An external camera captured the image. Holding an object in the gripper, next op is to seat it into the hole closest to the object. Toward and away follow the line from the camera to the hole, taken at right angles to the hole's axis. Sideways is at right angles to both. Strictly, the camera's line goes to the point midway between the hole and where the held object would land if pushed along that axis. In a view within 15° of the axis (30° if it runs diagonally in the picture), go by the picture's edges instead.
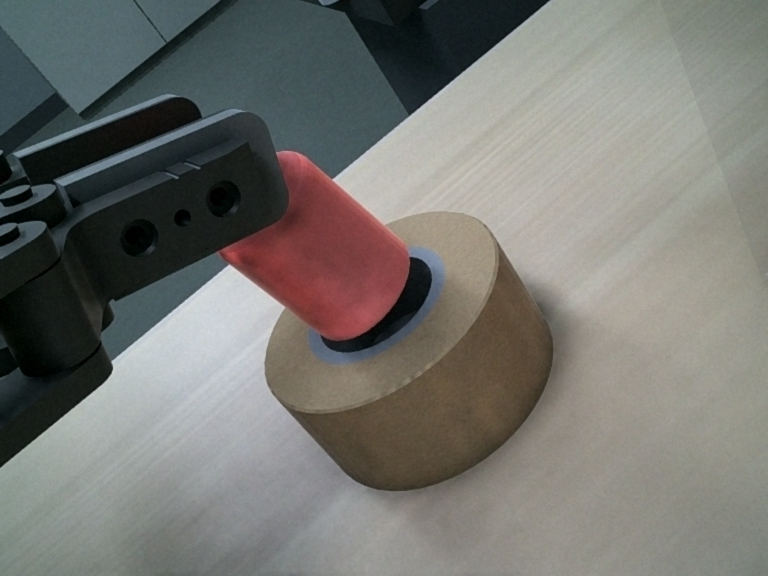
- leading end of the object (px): (362, 288)
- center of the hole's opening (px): (374, 302)
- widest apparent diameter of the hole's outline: 130 px
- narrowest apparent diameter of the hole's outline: 69 px
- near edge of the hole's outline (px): (397, 332)
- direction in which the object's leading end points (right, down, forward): [0.63, 0.52, 0.58]
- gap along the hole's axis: 5.5 mm
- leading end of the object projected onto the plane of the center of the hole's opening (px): (374, 304)

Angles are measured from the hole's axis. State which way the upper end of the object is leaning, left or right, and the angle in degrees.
Left, 11 degrees

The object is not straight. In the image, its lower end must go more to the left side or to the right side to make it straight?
left

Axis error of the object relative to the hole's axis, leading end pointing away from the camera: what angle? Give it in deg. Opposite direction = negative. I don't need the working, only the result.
4
